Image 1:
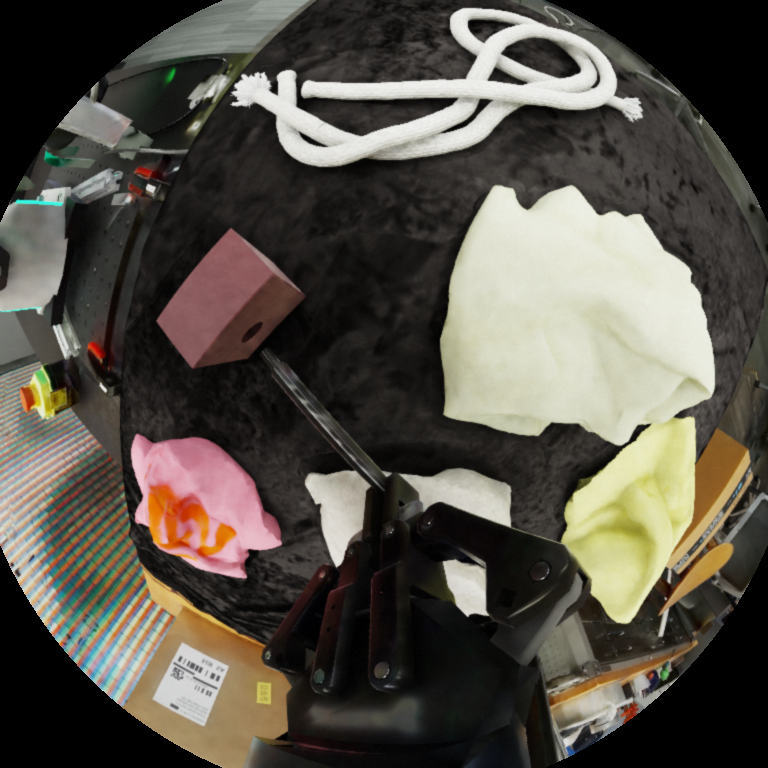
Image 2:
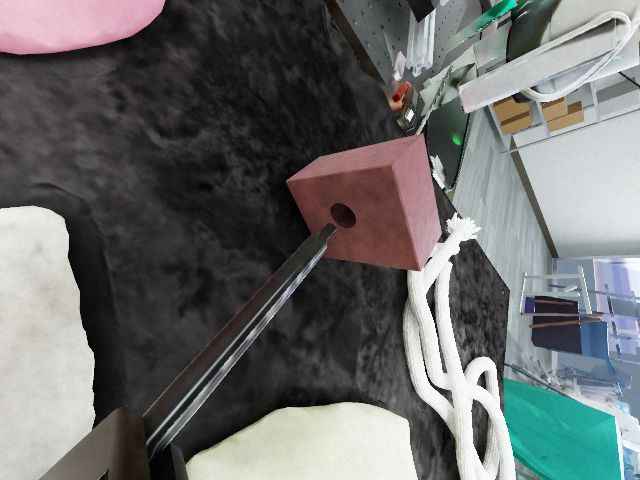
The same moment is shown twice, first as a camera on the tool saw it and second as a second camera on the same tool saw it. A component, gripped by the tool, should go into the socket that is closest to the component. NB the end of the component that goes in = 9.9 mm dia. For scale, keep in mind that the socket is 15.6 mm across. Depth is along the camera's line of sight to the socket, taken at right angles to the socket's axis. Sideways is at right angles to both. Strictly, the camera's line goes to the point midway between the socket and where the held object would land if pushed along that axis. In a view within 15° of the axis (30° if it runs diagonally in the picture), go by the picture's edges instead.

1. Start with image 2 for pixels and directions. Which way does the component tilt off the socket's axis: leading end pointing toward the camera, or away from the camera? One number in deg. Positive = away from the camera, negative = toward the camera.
7

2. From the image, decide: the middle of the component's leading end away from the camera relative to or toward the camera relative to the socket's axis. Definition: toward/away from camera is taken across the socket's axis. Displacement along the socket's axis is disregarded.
toward

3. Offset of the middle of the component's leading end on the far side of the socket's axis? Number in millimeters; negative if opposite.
-2.6
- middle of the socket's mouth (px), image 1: [252, 332]
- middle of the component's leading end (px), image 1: [264, 351]
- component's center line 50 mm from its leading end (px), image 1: [325, 423]
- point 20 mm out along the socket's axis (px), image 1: [276, 358]
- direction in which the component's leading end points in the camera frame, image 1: [-0.66, -0.75, -0.03]
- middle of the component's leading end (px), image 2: [331, 228]
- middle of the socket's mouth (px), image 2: [342, 216]
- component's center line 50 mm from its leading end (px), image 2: [264, 304]
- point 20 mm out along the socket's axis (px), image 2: [320, 238]
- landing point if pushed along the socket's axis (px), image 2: [345, 213]
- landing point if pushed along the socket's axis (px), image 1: [248, 334]
